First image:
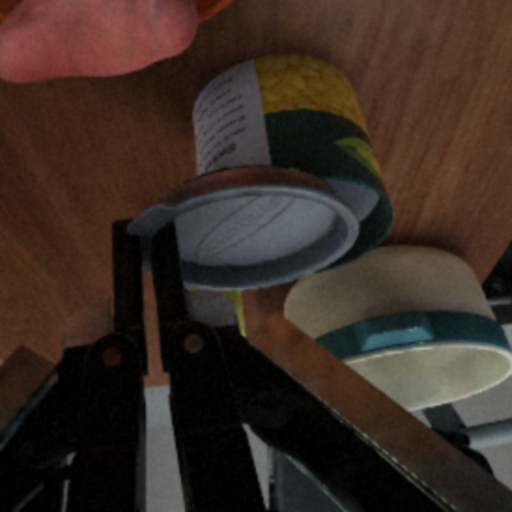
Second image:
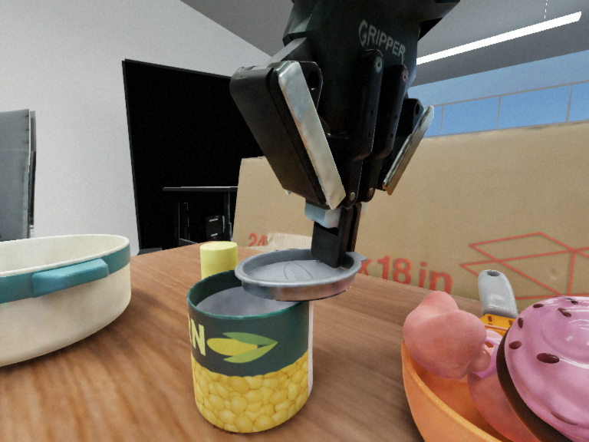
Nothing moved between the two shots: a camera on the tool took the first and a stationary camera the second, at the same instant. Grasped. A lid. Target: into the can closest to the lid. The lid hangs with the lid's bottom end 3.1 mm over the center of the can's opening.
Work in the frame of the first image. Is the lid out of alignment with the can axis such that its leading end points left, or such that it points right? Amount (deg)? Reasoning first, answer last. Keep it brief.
Leading end at [243, 219]
10 mm back along its center line: [247, 249]
If it were straight, that would be at [247, 249]
The difference has a component of 0.2 px right
At about 3.37 px/mm, that's 0.2 / 3.37 = 0.1 mm
Its tail end leans asin(0.1 / 10) = 1° that way, so its leading end points left
Final answer: left, 1°

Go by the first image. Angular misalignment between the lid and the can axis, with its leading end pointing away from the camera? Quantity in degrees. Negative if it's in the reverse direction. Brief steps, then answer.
If it were straight, the lid would be seen about 59° from end-on
It's seen about 60° from end-on
Its tail end leans 60 - 59 = 1° away from the camera, so its leading end points toward the camera
Final answer: -1

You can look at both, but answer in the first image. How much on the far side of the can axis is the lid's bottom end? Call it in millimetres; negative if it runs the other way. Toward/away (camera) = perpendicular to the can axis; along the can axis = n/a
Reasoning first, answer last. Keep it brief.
The first image: leading end at [243, 219], can at [297, 233]
The second image: leading end at [298, 278], can at [252, 286]
Let g be the gap along the axis, d the offset away from the first image's camera, and s the offset to the right in the first image
s ≈ -16.2 mm
In the first image it looks -6.5 mm out along the axis: 0.87 g + 0.49 d + 0.02 s = -6.5
In the second image it looks 24.4 mm across the axis (right is positive): -0.72 d - 0.69 s = 24.4
Solving: g = 3.2 mm, d = -18.4 mm
Final answer: -18.4

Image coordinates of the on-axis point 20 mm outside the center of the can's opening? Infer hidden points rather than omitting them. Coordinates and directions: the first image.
[307, 289]

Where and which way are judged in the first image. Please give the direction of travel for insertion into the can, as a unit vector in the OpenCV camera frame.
[-0.07, -0.75, 0.66]

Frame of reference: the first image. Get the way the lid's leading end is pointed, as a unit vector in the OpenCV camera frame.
[-0.08, -0.76, 0.64]

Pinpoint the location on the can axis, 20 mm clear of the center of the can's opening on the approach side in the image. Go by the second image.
[251, 249]

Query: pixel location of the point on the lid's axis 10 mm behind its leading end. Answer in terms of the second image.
[297, 260]

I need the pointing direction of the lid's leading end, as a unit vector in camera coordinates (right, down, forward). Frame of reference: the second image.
[0.03, 0.99, 0.13]

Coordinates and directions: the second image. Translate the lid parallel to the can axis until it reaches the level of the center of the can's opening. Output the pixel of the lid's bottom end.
[298, 283]

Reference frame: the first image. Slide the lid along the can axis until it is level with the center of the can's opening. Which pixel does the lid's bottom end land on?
[242, 211]
